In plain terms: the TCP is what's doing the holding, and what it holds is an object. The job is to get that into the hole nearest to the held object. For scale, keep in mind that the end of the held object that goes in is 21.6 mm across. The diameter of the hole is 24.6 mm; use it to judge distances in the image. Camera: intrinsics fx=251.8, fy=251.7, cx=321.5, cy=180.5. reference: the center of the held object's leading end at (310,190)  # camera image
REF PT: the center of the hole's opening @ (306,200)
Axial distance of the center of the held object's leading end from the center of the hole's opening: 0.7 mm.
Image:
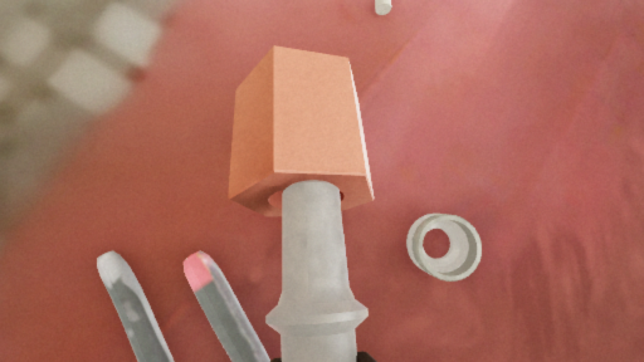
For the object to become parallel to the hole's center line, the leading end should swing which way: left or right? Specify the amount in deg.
0°
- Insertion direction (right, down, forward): [-0.07, -0.92, 0.38]
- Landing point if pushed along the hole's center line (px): (310,188)
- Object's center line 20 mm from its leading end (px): (314,262)
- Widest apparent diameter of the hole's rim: 76 px
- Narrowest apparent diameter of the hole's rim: 24 px

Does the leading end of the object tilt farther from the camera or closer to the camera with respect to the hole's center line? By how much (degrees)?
2° farther
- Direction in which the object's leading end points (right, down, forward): [-0.07, -0.91, 0.41]

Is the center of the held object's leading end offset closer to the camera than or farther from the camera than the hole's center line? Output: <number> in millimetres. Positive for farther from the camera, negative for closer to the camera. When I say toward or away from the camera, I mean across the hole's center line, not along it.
-11

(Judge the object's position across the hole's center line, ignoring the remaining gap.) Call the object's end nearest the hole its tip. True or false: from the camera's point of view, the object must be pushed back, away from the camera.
True
